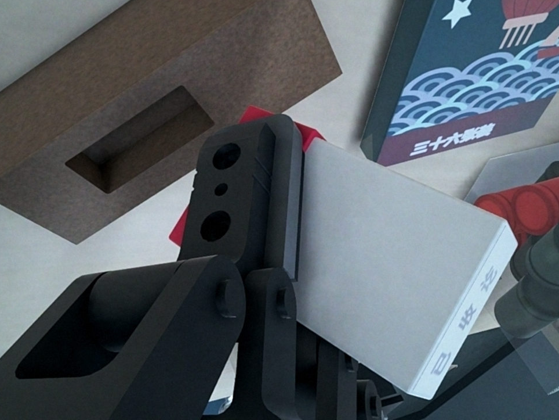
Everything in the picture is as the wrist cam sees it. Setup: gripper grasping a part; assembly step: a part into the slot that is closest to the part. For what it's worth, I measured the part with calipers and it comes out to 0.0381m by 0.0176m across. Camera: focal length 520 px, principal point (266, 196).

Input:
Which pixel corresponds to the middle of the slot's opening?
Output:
(142, 143)

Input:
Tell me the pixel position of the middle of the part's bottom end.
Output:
(229, 184)

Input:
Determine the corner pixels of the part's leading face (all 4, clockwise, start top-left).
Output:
(249, 103), (285, 137), (211, 259), (166, 238)

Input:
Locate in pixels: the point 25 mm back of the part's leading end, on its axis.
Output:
(300, 223)

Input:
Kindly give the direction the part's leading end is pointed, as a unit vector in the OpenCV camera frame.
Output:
[-0.68, -0.36, 0.64]

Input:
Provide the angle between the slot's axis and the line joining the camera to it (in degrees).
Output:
44

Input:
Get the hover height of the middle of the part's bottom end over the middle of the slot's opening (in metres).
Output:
0.0283

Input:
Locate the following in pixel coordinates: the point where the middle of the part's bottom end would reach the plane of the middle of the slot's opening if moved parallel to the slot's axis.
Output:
(197, 113)

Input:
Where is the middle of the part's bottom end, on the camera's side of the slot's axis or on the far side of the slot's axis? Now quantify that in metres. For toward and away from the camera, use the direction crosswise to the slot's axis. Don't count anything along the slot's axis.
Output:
0.0034 m to the camera's side

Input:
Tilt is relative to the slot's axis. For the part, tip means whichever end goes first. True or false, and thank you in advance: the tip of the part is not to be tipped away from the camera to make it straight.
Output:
True

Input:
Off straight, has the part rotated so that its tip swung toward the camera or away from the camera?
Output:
Away from the camera

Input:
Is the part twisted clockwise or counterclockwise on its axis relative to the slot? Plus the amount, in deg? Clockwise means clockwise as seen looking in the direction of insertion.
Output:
8° counterclockwise

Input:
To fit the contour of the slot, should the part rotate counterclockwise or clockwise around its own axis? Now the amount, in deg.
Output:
8° clockwise

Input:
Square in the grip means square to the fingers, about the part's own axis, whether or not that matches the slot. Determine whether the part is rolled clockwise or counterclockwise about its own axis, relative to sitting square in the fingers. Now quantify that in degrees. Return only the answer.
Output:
9° counterclockwise
